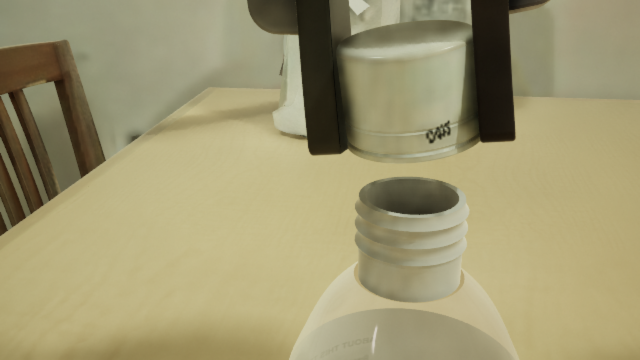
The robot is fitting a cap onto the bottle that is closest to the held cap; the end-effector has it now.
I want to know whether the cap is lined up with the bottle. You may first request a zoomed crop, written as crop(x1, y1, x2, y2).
crop(270, 0, 520, 250)
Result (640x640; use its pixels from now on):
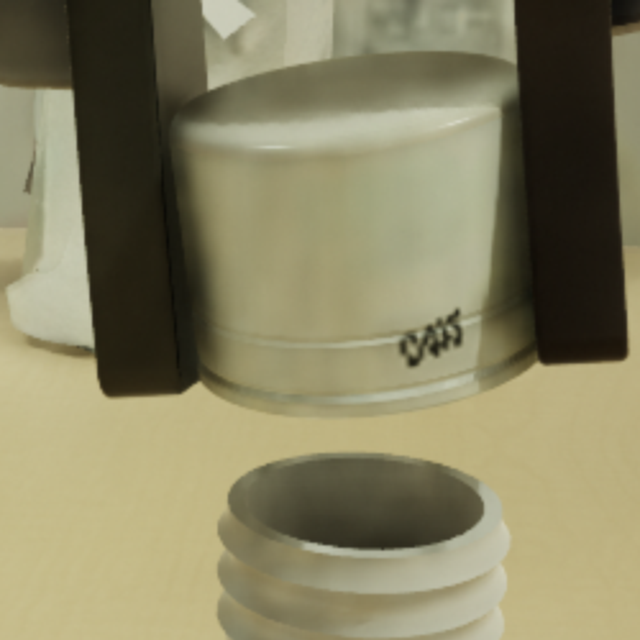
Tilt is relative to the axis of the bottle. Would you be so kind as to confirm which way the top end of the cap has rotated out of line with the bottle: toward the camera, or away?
Toward
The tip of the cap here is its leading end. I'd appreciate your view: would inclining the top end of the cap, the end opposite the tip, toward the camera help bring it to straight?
No
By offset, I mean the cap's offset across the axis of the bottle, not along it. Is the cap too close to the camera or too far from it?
Too far
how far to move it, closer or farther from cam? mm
closer, 3 mm
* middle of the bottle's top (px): [363, 500]
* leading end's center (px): [371, 347]
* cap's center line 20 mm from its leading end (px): [349, 130]
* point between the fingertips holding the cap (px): [368, 368]
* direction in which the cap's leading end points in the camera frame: [0.15, 0.90, 0.41]
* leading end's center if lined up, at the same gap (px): [370, 358]
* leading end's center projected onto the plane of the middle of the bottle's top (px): [365, 487]
